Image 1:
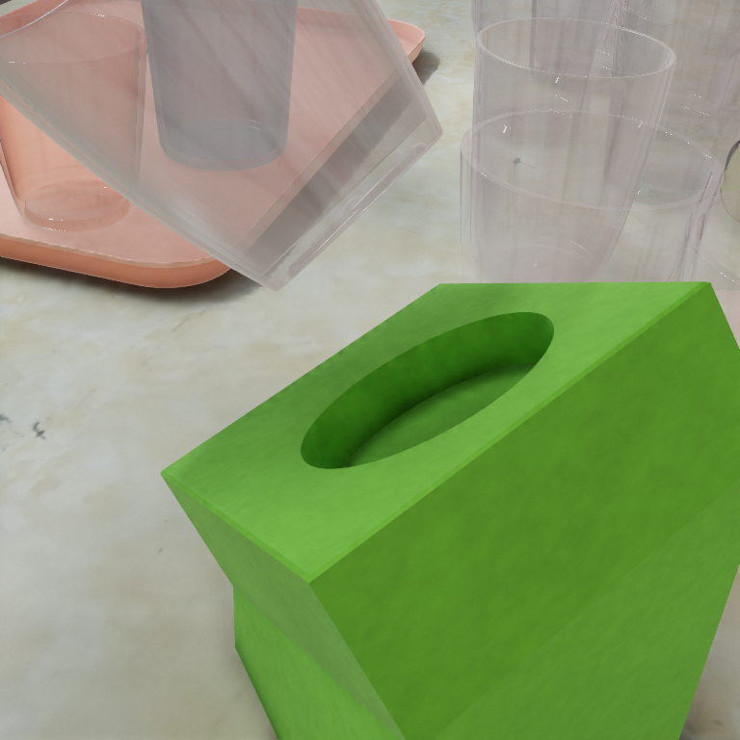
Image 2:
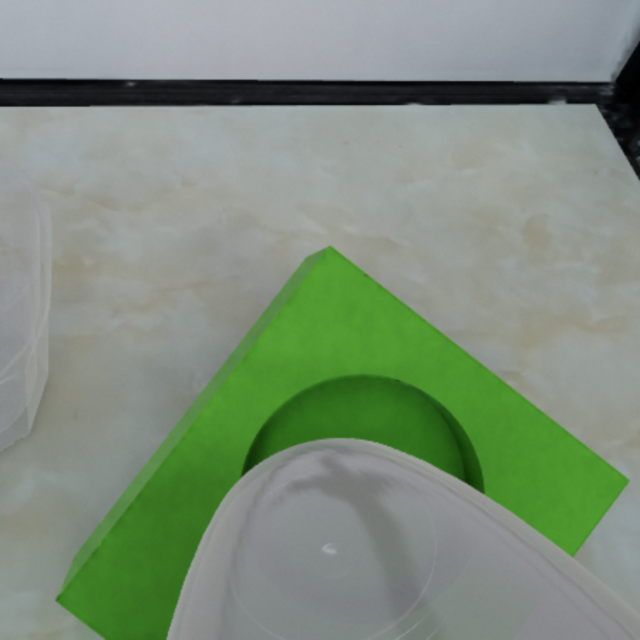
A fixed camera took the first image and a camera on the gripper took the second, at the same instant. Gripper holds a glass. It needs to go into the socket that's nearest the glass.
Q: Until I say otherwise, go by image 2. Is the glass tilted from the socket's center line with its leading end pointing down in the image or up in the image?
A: Up
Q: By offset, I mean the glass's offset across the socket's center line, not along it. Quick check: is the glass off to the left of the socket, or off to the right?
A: It's off to the left.
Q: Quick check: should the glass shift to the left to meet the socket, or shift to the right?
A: It should shift to the right.
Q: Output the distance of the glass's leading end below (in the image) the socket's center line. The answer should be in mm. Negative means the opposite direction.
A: 2.3
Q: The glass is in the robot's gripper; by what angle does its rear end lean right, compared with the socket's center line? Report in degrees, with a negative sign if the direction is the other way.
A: 1
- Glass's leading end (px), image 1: (359, 214)
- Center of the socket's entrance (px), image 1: (423, 385)
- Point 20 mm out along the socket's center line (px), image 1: (378, 301)
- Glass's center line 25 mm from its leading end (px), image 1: (275, 123)
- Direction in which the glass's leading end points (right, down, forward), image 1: [0.69, 0.72, 0.13]
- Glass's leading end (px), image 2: (331, 553)
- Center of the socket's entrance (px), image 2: (362, 498)
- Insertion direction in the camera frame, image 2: [-0.03, 0.03, 1.00]
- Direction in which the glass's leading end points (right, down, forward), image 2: [-0.05, -0.26, 0.96]
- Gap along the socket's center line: 35.1 mm
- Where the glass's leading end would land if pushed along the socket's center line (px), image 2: (302, 509)
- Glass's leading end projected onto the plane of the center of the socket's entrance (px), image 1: (436, 357)
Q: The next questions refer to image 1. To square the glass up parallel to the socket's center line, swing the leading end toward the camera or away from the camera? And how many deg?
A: 8 deg away
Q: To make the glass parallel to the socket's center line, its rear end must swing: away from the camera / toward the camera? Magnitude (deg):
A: 8 deg toward
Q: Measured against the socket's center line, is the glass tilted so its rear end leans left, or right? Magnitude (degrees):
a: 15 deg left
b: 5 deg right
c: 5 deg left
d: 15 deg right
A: a
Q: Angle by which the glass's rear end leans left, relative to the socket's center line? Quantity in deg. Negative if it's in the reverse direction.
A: 15
